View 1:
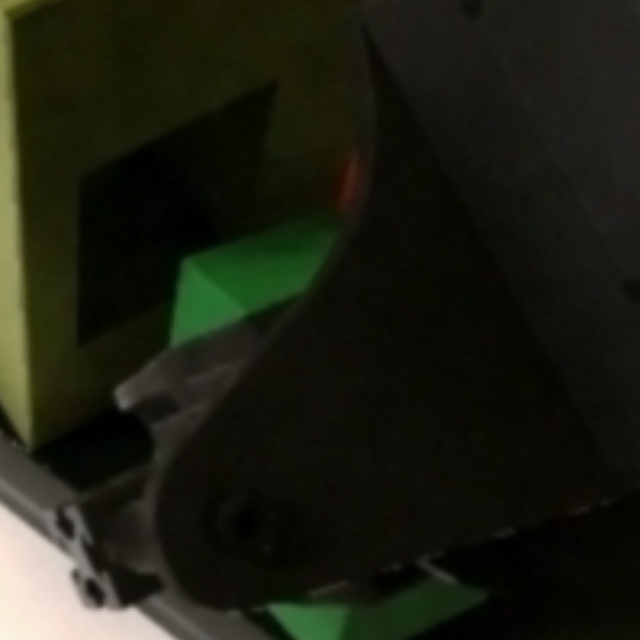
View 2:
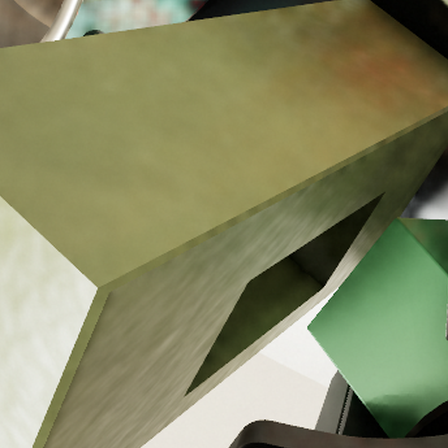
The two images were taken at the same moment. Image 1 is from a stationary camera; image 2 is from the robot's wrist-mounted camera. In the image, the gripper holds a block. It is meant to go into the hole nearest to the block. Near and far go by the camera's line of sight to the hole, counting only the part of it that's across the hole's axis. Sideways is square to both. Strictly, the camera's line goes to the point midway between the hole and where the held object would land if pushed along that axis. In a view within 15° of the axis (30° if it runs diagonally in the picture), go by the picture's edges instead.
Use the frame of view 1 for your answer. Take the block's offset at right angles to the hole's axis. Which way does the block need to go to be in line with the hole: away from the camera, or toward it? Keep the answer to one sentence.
It needs to go toward the camera.
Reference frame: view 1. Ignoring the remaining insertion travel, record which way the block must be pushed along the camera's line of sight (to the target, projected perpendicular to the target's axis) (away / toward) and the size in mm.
Toward, 18.8 mm
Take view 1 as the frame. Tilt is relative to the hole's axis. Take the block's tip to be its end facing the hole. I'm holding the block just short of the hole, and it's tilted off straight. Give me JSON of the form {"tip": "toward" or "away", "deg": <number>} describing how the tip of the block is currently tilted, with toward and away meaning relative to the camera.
{"tip": "away", "deg": 14}
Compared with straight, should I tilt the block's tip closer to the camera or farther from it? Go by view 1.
Closer to the camera.
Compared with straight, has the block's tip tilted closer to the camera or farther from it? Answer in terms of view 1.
Farther from the camera.
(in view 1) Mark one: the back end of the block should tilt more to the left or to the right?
left
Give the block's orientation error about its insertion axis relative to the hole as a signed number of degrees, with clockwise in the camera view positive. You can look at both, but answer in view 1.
14°
